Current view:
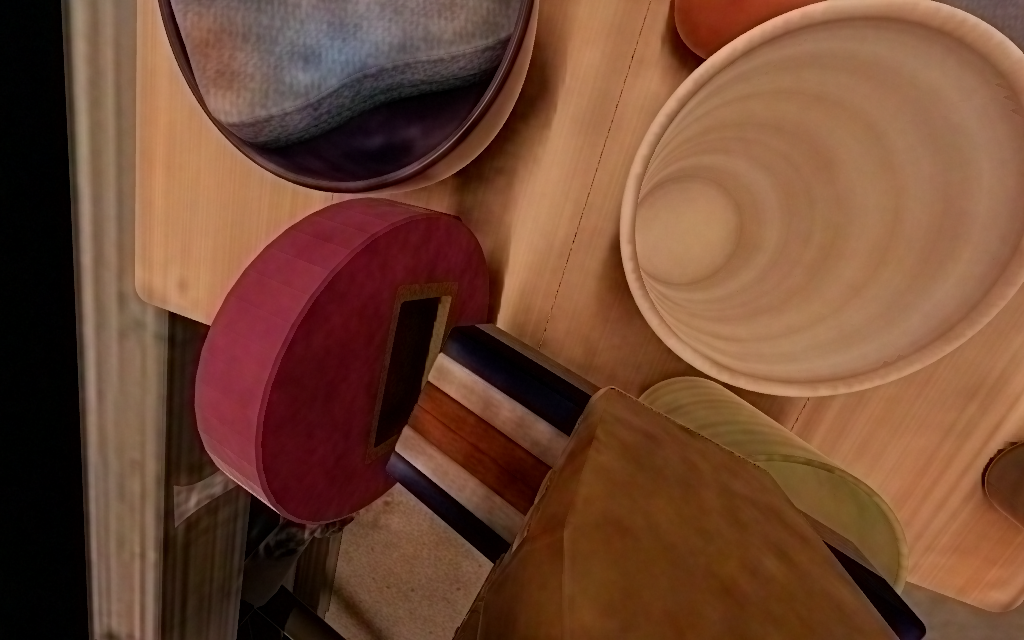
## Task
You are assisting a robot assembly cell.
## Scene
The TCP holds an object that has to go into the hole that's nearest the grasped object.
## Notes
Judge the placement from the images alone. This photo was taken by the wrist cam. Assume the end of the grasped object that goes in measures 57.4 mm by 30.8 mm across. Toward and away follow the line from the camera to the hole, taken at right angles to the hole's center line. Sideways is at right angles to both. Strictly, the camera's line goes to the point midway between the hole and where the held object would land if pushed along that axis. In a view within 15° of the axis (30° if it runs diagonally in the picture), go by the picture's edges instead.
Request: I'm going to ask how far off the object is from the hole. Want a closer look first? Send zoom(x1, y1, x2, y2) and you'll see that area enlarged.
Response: zoom(230, 230, 560, 560)
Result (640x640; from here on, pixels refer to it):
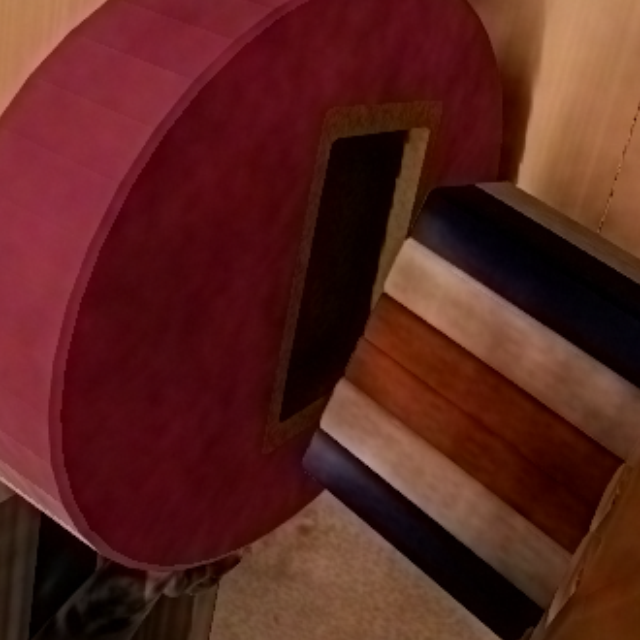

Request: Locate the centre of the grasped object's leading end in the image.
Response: (407, 313)

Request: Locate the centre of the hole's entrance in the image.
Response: (358, 267)

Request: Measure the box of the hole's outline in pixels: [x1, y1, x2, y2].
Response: [277, 126, 431, 425]

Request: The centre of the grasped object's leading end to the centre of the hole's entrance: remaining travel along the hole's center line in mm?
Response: 18 mm

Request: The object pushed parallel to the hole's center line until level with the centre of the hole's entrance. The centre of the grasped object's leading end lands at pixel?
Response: (333, 278)

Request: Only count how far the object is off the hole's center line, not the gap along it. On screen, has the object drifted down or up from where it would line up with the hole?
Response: Down

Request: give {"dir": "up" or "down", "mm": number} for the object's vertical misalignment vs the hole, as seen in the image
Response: {"dir": "down", "mm": 4}

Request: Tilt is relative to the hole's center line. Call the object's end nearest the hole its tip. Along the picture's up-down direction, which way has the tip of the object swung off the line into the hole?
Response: Upward

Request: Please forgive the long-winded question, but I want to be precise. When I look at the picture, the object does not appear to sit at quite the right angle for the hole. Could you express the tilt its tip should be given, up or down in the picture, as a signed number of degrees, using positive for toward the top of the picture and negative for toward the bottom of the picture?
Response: -9°

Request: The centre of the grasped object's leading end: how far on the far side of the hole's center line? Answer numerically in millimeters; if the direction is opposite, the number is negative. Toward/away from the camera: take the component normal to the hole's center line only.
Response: -7

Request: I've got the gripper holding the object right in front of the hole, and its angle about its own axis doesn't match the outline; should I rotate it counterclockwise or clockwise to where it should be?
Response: Rotate it 6° counterclockwise.

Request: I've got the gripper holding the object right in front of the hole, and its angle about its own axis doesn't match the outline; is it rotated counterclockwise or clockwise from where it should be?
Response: It's rotated 6° clockwise from where it should be.
